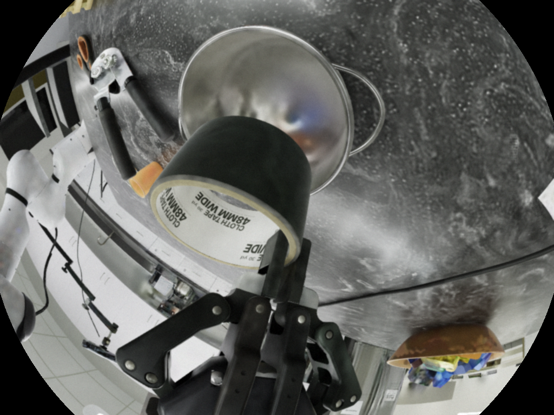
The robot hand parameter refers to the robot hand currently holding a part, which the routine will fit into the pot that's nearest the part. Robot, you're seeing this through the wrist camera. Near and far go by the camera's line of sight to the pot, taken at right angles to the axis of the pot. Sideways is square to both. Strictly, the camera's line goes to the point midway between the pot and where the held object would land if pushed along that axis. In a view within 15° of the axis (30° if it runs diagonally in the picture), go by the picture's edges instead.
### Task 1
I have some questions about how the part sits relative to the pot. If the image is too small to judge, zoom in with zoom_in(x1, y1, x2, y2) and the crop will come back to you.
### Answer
zoom_in(140, 0, 470, 330)
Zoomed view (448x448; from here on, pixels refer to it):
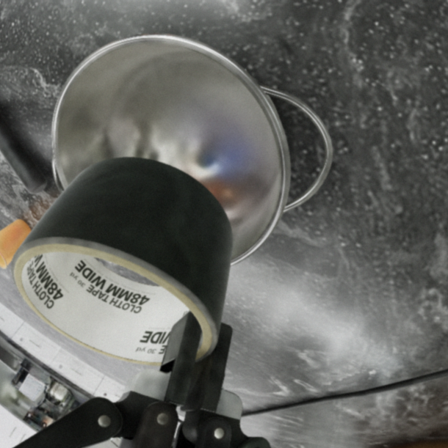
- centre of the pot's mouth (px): [147, 172]
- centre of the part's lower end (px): [142, 237]
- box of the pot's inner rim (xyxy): [54, 42, 281, 269]
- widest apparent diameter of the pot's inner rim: 245 px
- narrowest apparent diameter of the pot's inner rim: 206 px
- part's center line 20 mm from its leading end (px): [129, 267]
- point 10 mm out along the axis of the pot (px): [136, 181]
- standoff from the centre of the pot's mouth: 10 mm
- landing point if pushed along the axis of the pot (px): [152, 226]
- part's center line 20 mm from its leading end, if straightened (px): [121, 262]
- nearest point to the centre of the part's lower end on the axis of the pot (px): [136, 180]

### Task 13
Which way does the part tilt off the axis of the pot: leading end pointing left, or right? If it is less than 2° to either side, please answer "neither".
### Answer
left

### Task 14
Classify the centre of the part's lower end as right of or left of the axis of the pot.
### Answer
right

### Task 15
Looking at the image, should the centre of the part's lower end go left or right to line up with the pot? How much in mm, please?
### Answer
21 mm left

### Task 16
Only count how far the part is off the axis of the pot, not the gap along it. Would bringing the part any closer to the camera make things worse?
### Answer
No

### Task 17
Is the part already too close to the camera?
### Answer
No
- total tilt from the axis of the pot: 12°
